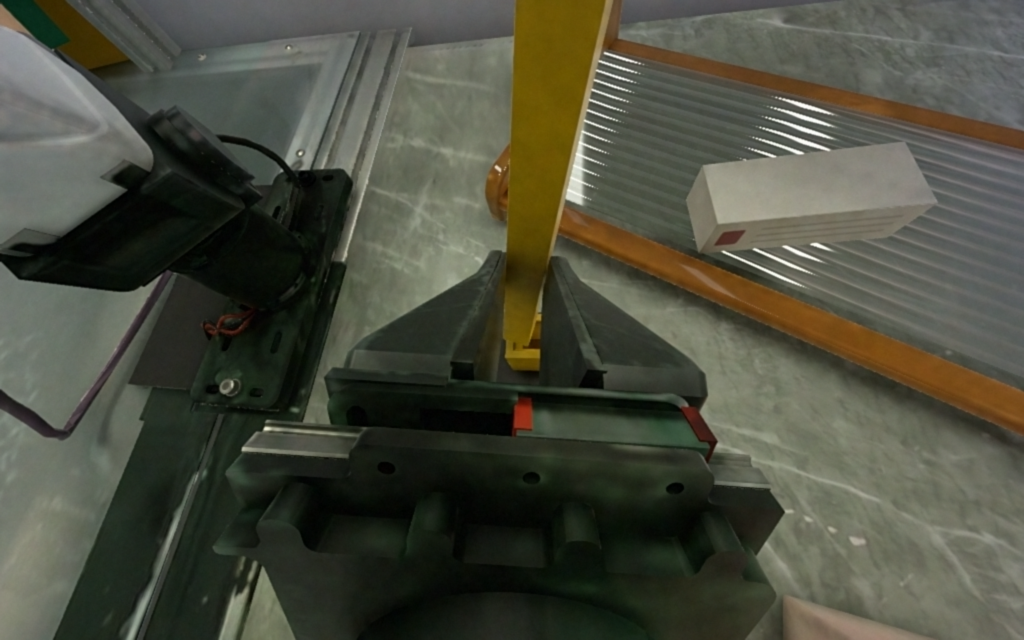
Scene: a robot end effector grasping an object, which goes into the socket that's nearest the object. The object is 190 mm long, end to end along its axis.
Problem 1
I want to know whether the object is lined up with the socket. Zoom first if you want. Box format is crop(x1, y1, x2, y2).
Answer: crop(450, 270, 550, 370)
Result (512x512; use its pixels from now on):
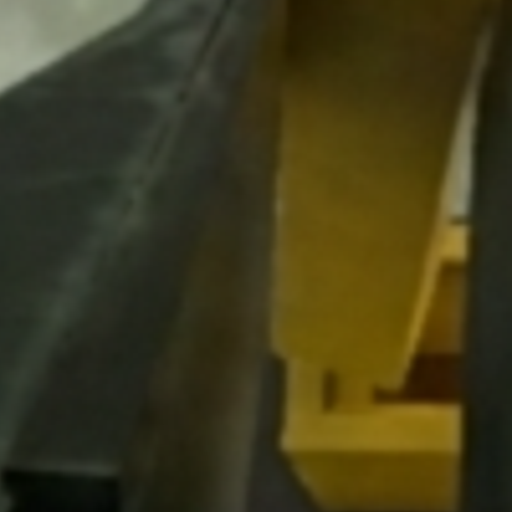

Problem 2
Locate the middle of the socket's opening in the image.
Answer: (407, 335)

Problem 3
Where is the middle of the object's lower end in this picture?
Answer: (353, 323)

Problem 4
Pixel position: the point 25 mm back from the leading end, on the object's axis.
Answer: (368, 224)

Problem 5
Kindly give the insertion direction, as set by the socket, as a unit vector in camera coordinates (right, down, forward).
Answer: [0.14, 0.35, 0.93]

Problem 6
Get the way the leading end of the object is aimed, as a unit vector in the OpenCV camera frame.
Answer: [-0.04, 0.41, 0.91]

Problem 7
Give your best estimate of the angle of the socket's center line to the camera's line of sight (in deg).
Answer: 19

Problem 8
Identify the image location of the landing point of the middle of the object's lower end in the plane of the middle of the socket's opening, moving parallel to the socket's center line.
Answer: (358, 333)

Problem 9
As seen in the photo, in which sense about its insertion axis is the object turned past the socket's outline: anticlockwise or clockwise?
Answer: clockwise

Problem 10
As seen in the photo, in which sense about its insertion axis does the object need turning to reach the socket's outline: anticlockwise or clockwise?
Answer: anticlockwise

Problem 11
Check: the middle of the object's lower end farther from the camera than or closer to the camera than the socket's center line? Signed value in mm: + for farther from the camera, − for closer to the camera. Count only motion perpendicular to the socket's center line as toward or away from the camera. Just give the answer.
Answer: 2.1

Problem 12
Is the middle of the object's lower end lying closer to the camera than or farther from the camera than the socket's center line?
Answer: Farther

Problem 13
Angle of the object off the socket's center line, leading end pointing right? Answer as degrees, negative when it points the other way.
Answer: -11

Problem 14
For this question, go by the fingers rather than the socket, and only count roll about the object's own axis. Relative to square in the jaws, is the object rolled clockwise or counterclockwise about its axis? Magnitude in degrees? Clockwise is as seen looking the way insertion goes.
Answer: 14 degrees clockwise

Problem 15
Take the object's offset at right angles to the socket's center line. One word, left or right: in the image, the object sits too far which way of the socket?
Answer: left

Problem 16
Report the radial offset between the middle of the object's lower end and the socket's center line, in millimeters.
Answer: 5.5
